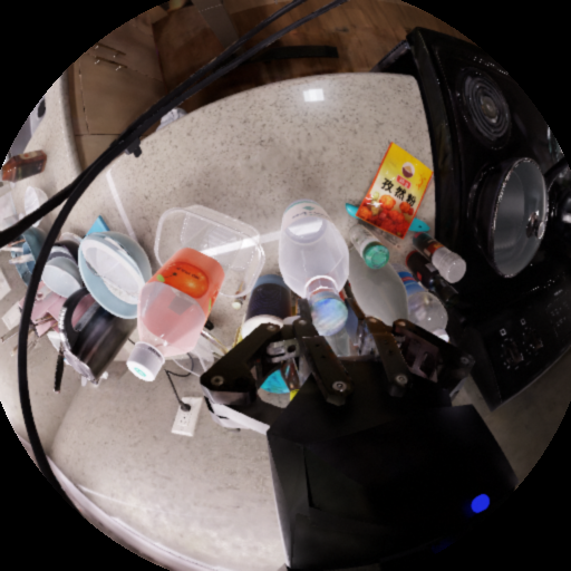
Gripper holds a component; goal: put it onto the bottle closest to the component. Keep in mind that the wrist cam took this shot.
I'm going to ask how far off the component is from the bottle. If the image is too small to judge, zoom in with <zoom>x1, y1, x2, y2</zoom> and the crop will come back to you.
<zoom>260, 260, 380, 380</zoom>
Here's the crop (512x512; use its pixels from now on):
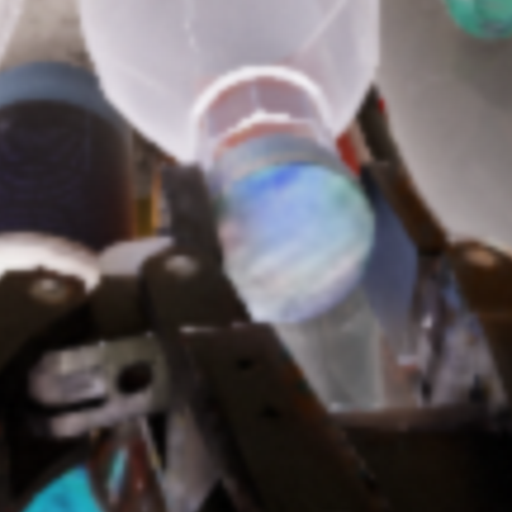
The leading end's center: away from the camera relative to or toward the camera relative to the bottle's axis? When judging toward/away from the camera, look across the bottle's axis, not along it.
away
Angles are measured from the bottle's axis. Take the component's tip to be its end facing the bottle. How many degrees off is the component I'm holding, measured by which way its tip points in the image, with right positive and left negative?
-5°
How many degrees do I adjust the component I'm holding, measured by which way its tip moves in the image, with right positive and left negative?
5°
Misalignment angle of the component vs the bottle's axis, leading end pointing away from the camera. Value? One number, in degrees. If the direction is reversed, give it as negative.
15
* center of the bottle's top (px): [269, 171]
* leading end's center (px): [276, 214]
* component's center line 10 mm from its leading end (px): [285, 236]
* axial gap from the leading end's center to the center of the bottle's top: 0.60 cm
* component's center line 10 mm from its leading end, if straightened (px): [283, 248]
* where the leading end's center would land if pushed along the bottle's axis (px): [272, 194]
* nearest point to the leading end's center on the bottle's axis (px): [273, 190]
